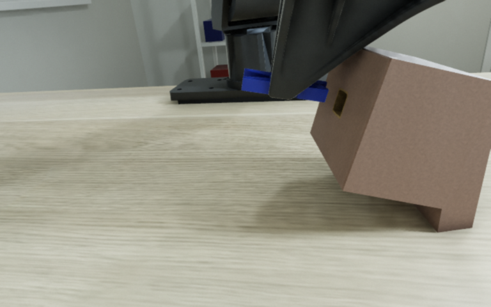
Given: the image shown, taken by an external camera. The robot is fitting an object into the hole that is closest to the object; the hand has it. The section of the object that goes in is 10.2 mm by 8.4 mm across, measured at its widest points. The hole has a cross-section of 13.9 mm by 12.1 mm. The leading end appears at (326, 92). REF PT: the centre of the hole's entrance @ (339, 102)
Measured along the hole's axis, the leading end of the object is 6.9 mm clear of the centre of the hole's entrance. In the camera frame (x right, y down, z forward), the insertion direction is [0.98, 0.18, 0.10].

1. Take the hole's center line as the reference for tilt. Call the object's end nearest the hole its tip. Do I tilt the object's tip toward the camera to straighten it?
No.

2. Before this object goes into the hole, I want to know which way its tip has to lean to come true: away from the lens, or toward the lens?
Away from the lens

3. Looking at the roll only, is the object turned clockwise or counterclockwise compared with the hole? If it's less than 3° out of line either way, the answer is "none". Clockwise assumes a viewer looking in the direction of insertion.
clockwise

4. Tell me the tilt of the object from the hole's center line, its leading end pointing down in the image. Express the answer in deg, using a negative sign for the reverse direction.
-3.0

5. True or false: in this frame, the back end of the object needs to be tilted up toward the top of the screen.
True

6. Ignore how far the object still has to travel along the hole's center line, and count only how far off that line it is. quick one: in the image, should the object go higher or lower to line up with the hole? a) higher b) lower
b

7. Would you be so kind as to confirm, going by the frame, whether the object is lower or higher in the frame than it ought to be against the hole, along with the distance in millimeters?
Higher, 3.9 mm

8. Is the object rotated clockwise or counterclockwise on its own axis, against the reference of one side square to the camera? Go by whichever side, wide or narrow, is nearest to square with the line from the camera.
clockwise

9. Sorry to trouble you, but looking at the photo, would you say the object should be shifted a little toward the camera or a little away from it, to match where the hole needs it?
toward

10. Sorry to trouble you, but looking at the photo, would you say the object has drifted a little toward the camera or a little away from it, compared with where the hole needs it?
away

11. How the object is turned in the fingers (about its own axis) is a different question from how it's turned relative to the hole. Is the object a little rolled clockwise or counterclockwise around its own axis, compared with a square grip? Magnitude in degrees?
clockwise, 14.6°
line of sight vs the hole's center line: 70.8°
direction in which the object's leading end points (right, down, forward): [0.99, 0.15, 0.01]
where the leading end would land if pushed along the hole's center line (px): (338, 94)
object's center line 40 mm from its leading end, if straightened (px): (252, 76)
